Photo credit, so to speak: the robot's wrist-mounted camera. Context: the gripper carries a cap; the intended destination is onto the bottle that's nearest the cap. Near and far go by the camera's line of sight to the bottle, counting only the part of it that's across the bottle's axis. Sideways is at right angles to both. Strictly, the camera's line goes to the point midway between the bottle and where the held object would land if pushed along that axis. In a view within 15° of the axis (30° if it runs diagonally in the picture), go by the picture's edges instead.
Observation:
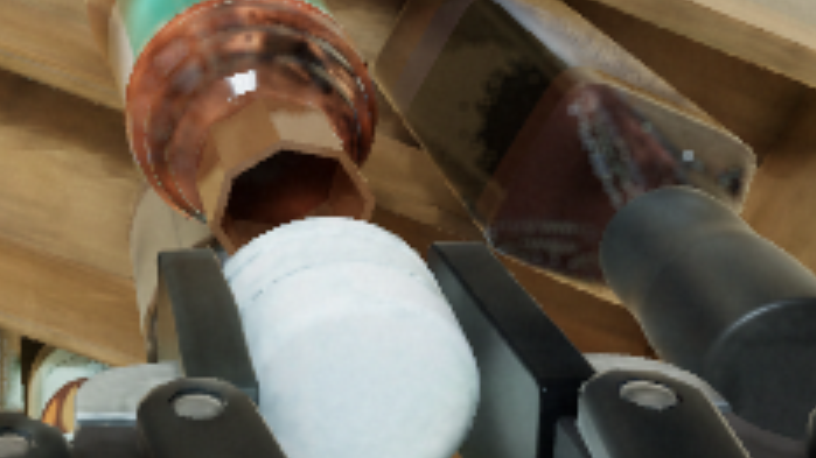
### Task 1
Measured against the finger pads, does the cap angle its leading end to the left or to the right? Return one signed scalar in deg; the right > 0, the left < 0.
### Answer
-0.1
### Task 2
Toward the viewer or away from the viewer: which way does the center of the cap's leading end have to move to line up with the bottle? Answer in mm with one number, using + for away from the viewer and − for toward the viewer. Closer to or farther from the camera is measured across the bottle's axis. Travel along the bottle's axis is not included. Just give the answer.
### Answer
-0.1
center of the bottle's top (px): (292, 213)
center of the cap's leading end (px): (321, 318)
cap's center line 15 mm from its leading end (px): (349, 385)
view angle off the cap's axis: 33.0°
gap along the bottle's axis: 27.2 mm
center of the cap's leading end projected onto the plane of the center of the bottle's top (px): (280, 219)
